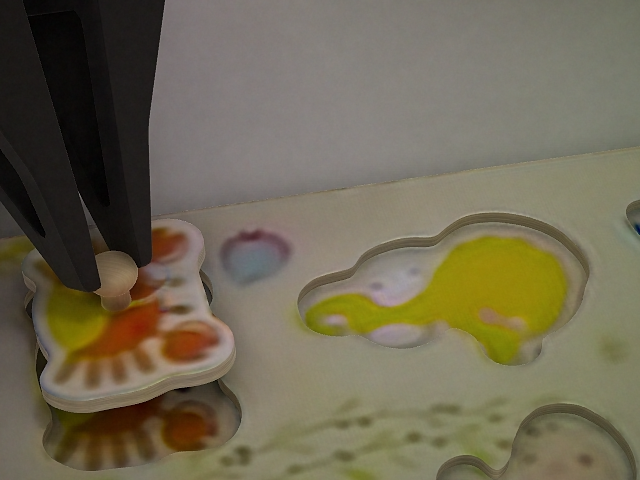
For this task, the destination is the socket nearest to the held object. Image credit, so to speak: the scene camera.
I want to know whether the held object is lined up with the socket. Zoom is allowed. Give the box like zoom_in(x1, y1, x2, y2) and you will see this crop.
zoom_in(0, 90, 390, 480)
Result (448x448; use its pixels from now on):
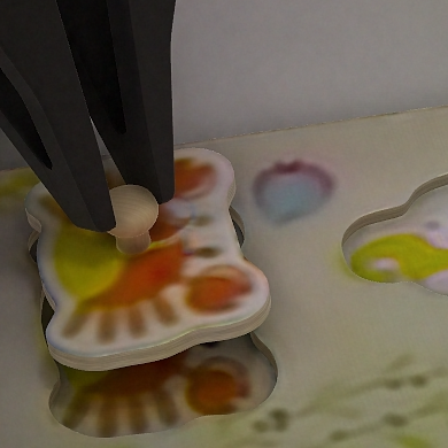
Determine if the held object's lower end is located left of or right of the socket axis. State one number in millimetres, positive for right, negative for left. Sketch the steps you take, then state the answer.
Bottom at (145, 258), socket at (150, 307)
Gap along the axis ≈ 6.6 mm
Pushed straight in, it lands at (146, 280)
Its miss has a component of 2.7 px left
Scale that way ≈ 5.04 px/mm
Offset = 2.7 / 5.04 = 0.5 mm
So: -0.5
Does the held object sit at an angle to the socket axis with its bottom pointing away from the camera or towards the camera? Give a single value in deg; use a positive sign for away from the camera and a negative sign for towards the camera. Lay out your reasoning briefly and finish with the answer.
If it were straight, the held object would be seen about 40° from end-on
It's seen about 49° from end-on
Its upper end leans 49 - 40 = 9° away from the camera, so its bottom points towards the camera
So: -9
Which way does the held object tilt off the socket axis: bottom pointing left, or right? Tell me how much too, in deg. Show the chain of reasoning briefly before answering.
Bottom at (145, 258)
10 mm back along its center line: (139, 220)
If it were straight, that would be at (144, 225)
The difference has a component of 5.1 px left
At about 5.16 px/mm, that's 5.1 / 5.16 = 1.0 mm
Its upper end leans asin(1.0 / 10) = 6° that way, so its bottom points right
So: right, 6°
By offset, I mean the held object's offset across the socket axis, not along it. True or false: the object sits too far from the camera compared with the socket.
True
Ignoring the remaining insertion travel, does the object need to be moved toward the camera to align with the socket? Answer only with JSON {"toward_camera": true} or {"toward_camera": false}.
{"toward_camera": true}
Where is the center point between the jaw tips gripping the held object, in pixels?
(126, 214)
